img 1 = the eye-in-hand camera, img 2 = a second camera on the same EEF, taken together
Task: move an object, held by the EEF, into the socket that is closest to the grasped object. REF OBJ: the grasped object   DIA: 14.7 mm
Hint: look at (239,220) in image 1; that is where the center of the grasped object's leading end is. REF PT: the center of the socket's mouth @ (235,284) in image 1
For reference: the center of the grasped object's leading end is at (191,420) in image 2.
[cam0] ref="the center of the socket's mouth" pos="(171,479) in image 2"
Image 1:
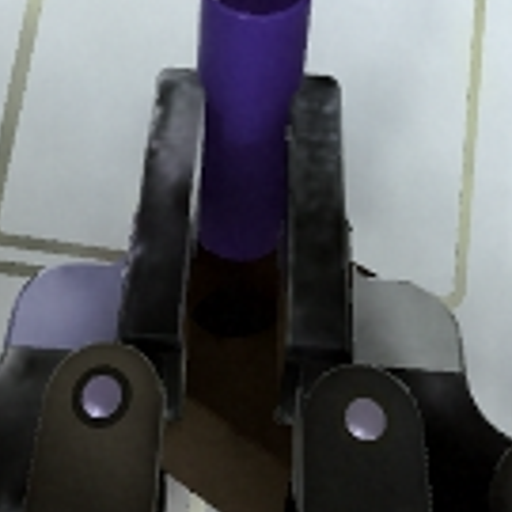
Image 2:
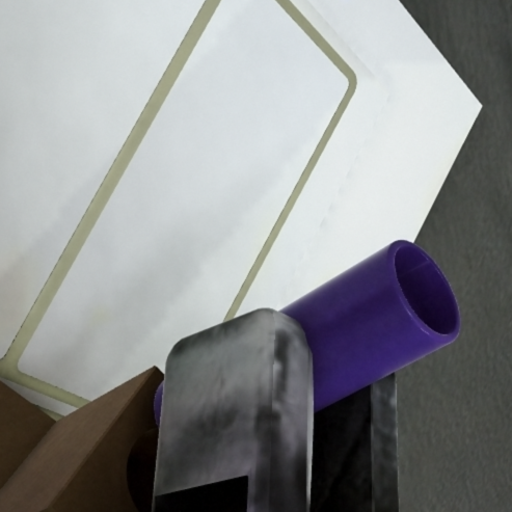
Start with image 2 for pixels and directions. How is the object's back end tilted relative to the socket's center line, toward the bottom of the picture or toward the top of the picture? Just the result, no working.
Up
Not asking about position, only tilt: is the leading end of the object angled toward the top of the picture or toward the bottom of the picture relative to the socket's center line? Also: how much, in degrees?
3° down
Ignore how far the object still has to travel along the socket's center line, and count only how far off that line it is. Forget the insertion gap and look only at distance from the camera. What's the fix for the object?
Move it toward the camera.
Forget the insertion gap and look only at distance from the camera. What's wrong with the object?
Too far from the camera.
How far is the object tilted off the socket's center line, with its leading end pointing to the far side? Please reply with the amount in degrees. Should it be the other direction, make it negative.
-6
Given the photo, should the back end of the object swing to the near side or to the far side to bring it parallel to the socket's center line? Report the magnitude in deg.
6° to the near side
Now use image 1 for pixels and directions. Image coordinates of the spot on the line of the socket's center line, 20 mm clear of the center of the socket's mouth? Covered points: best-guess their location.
(231,200)
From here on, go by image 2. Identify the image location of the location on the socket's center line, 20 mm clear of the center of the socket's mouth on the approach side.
(260,441)
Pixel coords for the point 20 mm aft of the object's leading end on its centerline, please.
(287,366)
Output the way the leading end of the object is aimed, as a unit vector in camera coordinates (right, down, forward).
[-0.71, 0.45, 0.54]
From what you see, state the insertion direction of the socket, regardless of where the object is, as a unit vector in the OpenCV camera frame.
[-0.66, 0.39, 0.64]
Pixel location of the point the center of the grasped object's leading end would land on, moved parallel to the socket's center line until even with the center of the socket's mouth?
(176,427)
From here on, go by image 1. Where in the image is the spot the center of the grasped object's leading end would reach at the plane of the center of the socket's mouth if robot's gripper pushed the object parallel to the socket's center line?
(239,235)
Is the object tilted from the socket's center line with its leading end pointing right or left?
Left
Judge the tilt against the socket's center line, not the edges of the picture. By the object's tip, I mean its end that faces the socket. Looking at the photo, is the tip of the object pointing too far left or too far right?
It's pointing too far left.
